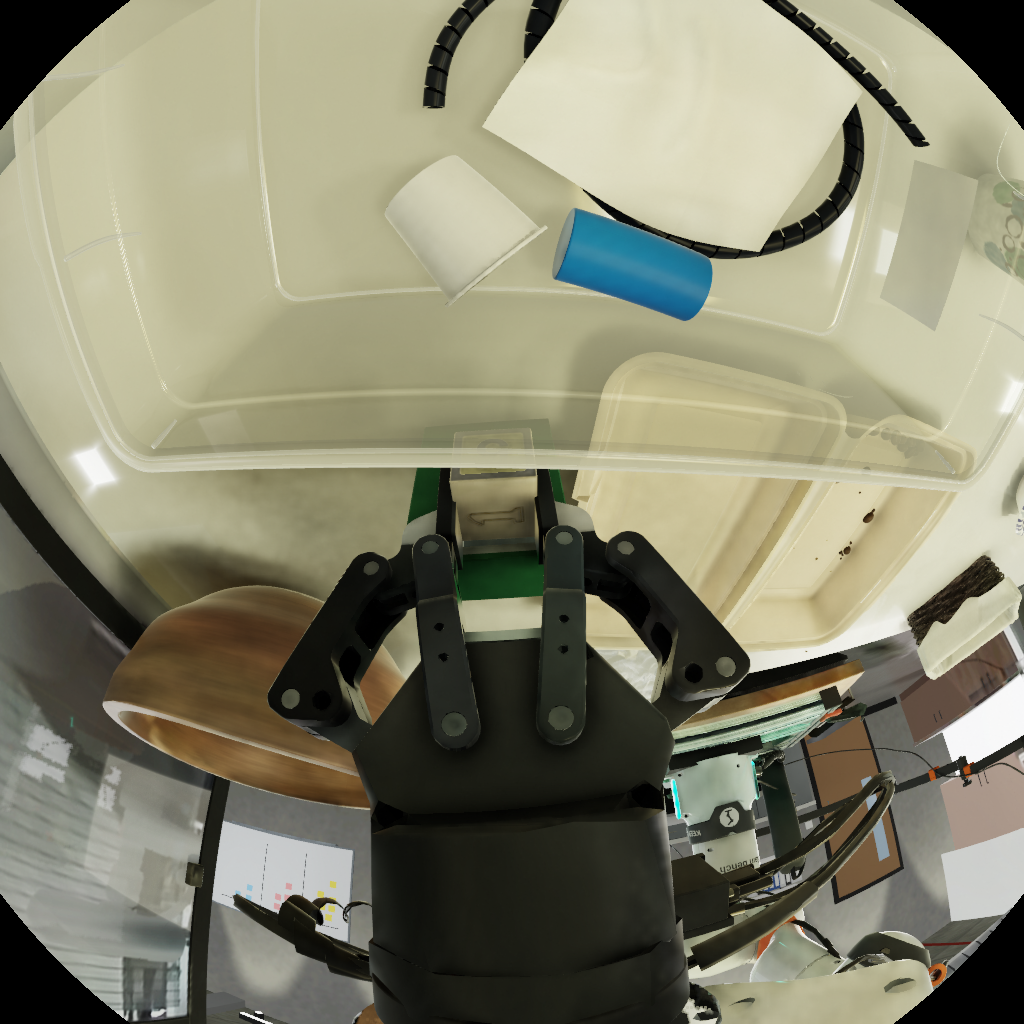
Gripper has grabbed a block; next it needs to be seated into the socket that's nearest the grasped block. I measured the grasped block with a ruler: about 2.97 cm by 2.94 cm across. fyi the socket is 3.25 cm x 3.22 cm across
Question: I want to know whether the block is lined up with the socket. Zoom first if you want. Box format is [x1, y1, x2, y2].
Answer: [420, 440, 600, 620]
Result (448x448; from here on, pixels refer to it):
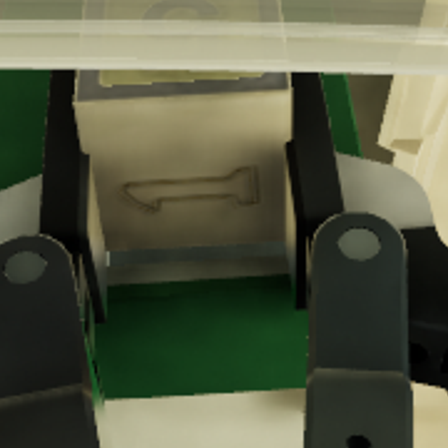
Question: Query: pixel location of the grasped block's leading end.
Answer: (193, 180)
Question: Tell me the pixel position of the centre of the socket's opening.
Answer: (192, 186)
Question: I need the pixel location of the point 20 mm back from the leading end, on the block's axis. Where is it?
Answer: (185, 84)
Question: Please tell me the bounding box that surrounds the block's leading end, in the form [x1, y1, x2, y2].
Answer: [99, 114, 292, 254]
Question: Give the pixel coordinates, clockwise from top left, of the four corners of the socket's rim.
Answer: (99, 127), (282, 115), (299, 253), (91, 267)
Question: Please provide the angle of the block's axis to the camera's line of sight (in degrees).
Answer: 45.3 degrees
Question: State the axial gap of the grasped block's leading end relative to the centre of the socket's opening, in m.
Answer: 0.003 m
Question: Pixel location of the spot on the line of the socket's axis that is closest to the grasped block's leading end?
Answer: (191, 172)
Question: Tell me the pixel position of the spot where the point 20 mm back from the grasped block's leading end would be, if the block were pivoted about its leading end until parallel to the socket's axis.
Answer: (184, 84)
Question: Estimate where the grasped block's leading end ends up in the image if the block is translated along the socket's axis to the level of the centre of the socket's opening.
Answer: (195, 193)
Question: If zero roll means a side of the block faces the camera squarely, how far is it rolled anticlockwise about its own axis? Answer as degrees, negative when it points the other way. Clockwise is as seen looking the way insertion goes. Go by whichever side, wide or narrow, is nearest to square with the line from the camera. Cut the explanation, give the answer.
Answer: -2.5
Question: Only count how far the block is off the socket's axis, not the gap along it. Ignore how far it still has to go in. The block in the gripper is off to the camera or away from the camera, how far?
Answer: To the camera, 2 mm.
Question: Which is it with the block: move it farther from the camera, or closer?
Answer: Move it farther from the camera, 2 mm.
